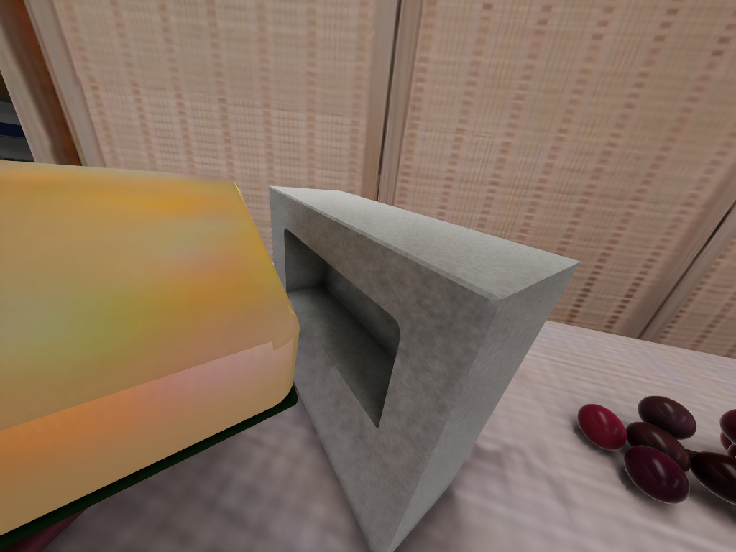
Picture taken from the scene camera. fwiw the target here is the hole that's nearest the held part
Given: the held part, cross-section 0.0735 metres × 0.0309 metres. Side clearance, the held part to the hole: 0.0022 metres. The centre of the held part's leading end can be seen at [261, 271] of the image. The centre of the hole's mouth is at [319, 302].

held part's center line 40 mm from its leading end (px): [56, 300]
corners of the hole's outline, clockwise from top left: [283, 226], [403, 325], [377, 429], [286, 293]
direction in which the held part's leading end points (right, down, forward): [0.81, -0.16, 0.56]
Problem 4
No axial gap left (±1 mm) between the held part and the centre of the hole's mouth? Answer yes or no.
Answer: no
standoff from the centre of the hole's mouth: 16.7 mm
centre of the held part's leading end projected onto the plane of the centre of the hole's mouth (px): [312, 264]
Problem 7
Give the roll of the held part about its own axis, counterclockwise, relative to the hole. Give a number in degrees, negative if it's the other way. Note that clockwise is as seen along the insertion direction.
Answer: -16
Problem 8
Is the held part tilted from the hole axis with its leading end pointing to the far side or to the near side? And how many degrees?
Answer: near side, 1°
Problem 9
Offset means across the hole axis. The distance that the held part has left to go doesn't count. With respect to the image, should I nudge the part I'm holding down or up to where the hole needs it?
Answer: down
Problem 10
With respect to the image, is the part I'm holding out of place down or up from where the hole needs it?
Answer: up
